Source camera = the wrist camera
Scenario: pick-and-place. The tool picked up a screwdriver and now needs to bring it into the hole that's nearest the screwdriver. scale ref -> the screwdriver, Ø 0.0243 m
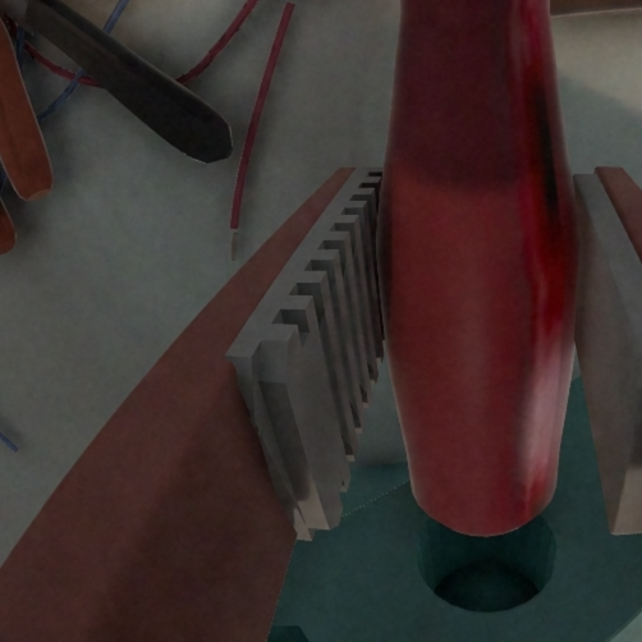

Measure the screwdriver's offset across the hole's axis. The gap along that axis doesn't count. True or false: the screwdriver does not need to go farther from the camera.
True
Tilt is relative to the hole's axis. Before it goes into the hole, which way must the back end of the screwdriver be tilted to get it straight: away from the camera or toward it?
The back end must be tilted 6.8° toward the camera.
